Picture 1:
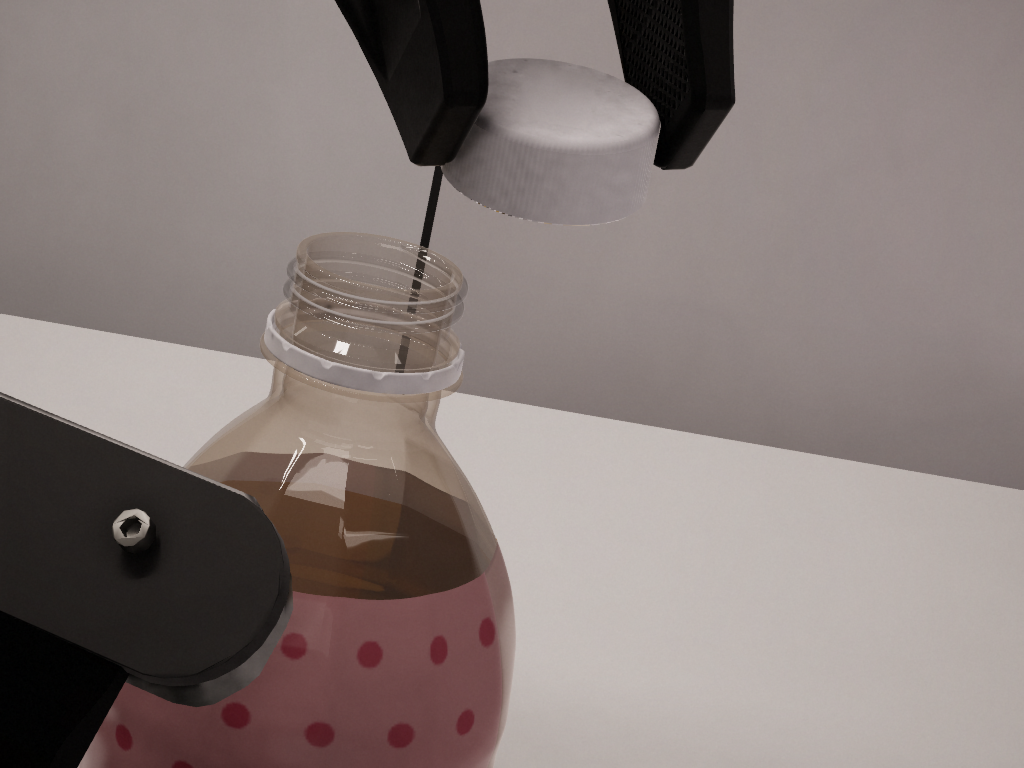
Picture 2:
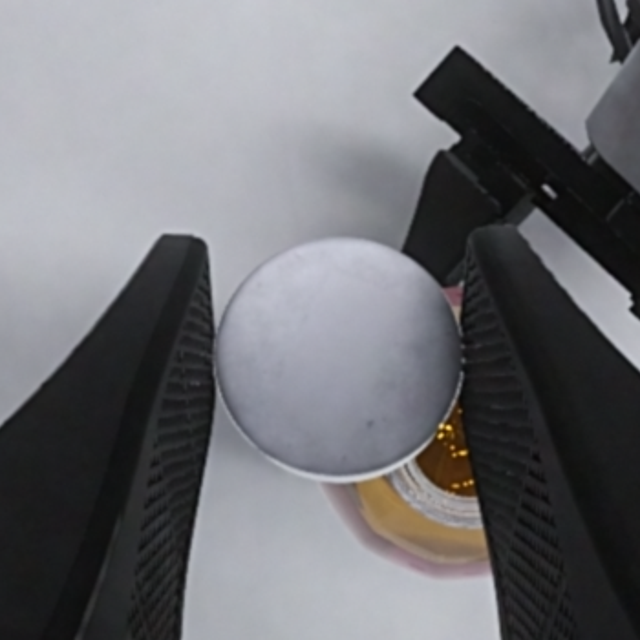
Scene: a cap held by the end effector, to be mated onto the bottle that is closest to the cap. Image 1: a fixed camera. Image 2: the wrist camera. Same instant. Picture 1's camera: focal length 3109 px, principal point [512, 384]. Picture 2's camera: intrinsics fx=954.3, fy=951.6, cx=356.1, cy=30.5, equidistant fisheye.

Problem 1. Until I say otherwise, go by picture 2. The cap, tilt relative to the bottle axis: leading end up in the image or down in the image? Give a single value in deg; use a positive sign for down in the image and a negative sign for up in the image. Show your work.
Leading end at [340, 370]
10 mm back along its center line: [338, 356]
If it were straight, that would be at [332, 365]
The difference has a component of 9.6 px up in the image
At about 8.06 px/mm, that's 9.6 / 8.06 = 1.2 mm
Its rear end leans asin(1.2 / 10) = 7° that way, so its leading end points down in the image
So: 7
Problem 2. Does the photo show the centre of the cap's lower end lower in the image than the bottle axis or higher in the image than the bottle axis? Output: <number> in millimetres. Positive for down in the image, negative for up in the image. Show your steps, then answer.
Leading end at [340, 370], bottle at [475, 441]
Gap along the axis ≈ 18.0 mm
Pushed straight on, it lands at [351, 376]
Its miss has a component of 67.5 px up in the image
Scale that way ≈ 6.57 px/mm
Offset = 67.5 / 6.57 = 10.3 mm
So: -10.3
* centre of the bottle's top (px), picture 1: [381, 260]
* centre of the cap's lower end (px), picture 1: [543, 179]
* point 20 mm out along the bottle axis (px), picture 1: [406, 131]
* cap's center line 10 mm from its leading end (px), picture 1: [554, 116]
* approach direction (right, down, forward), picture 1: [-0.19, 0.92, 0.35]
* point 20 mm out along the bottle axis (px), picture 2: [481, 445]
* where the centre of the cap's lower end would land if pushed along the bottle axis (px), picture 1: [519, 295]
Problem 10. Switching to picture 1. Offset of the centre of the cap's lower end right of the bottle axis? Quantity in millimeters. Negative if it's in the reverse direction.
20.7
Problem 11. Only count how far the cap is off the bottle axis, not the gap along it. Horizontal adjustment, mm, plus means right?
-20.7 mm
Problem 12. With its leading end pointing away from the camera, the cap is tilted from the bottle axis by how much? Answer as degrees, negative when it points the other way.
8
